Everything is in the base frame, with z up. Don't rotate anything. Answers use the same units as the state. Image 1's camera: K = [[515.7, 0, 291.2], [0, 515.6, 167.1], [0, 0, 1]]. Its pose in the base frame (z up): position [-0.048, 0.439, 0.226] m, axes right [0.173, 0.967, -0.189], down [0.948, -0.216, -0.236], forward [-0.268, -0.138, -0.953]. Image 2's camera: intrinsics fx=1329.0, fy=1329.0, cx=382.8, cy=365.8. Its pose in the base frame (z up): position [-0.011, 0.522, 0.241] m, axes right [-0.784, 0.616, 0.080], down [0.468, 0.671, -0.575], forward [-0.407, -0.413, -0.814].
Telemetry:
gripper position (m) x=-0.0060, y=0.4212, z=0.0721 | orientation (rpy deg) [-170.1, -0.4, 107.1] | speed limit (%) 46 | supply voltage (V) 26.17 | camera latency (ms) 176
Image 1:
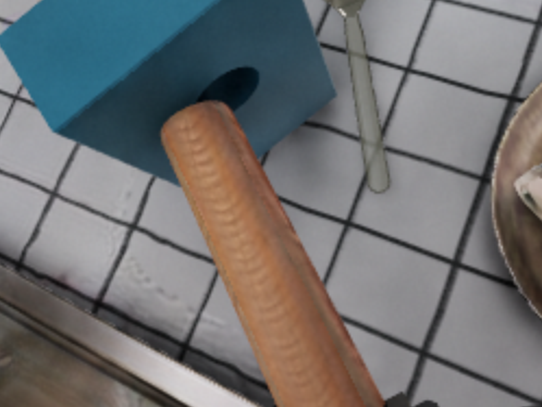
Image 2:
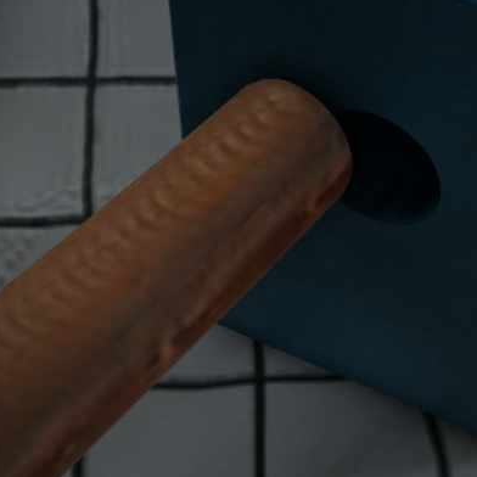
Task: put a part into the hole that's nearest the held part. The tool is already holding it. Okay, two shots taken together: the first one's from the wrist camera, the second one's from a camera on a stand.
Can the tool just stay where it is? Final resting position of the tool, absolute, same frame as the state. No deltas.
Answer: x=-0.0060, y=0.4212, z=0.0721
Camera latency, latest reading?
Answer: 176 ms
